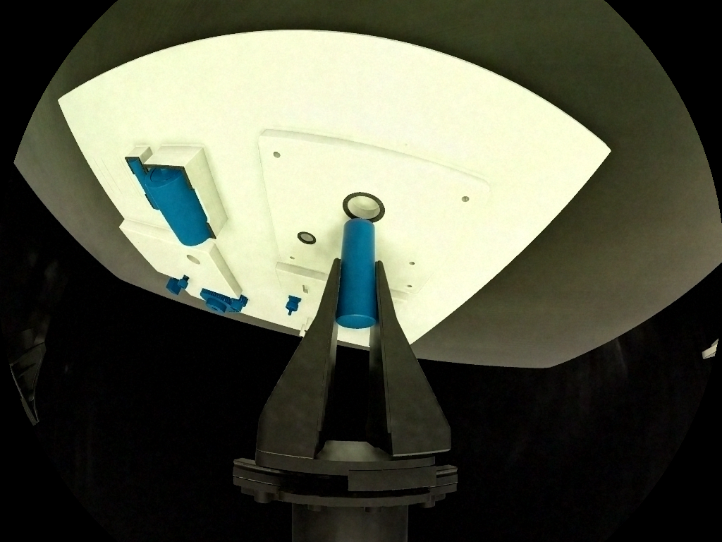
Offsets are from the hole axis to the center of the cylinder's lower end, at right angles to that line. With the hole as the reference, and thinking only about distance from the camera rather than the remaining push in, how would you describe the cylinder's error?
Further from the camera than the target
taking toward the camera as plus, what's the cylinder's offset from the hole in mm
-4 mm
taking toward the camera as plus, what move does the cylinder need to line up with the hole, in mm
+4 mm
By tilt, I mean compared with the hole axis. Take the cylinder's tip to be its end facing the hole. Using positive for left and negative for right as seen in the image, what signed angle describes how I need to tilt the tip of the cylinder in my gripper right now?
-10°
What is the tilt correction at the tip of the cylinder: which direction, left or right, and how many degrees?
Right, 10°
